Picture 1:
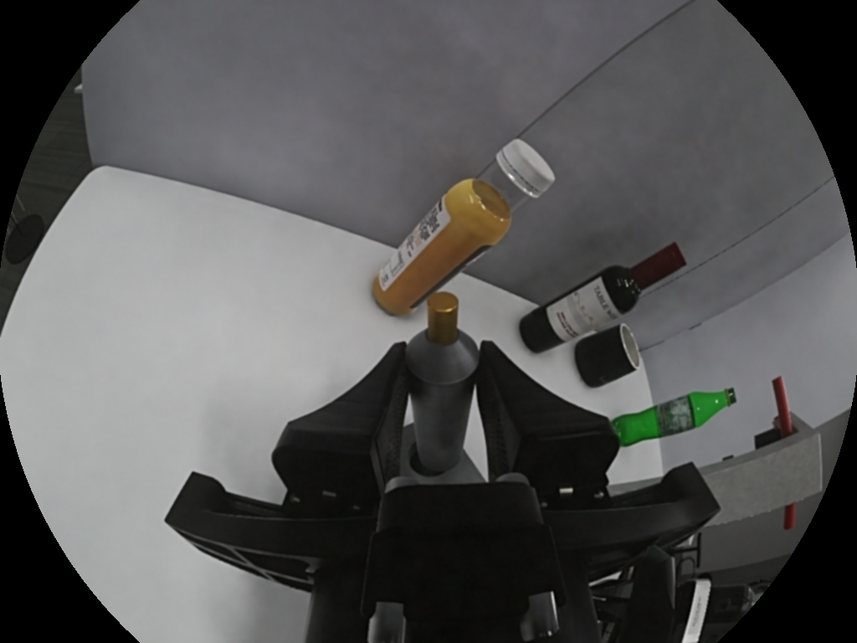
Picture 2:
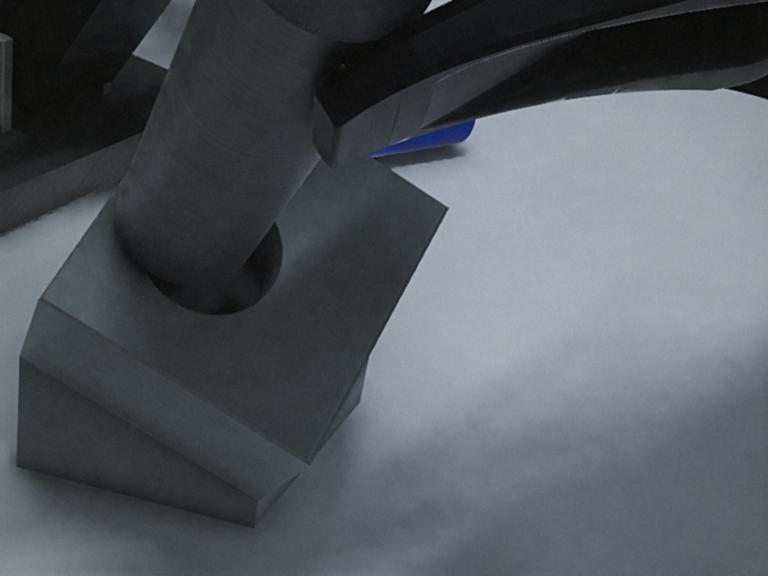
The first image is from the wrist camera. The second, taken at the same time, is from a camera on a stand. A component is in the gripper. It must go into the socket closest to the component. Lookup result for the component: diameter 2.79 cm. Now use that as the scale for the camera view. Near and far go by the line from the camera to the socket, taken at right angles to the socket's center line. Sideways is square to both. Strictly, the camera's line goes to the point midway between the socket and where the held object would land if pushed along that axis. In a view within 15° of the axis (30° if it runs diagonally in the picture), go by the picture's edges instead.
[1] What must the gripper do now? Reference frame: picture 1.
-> Move the component 6.4 mm to the left and 2.1 mm toward the viewer. Then guide it straight in.
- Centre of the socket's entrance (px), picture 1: (430,456)
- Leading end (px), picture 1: (440,452)
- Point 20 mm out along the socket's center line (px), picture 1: (429,444)
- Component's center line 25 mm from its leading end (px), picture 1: (440,436)
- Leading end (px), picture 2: (187,220)
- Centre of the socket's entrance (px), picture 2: (211,245)
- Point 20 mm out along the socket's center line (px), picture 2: (236,207)
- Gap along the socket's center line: 0.9 mm
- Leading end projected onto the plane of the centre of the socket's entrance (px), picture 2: (186,222)
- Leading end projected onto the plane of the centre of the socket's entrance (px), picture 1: (440,452)
